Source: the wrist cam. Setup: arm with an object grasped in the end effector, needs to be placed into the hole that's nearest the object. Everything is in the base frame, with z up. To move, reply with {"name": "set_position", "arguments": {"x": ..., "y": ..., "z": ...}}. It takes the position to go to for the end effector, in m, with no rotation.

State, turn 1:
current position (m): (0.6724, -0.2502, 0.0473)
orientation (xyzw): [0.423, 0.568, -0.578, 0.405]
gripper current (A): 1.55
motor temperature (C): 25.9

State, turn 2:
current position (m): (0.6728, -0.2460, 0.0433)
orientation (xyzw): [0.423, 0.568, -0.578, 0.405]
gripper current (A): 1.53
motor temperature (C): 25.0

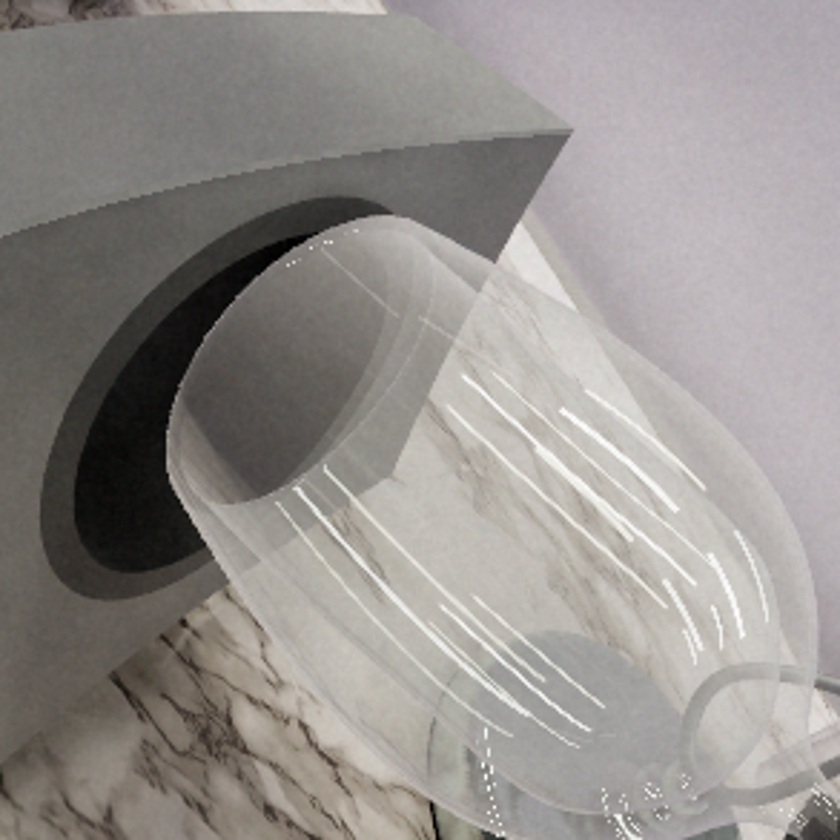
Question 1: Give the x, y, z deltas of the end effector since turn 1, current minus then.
(0.0004, 0.0042, -0.0040)
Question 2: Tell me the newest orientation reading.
[0.423, 0.568, -0.578, 0.405]
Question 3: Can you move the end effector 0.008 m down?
{"name": "set_position", "arguments": {"x": 0.6728, "y": -0.2460, "z": 0.0353}}
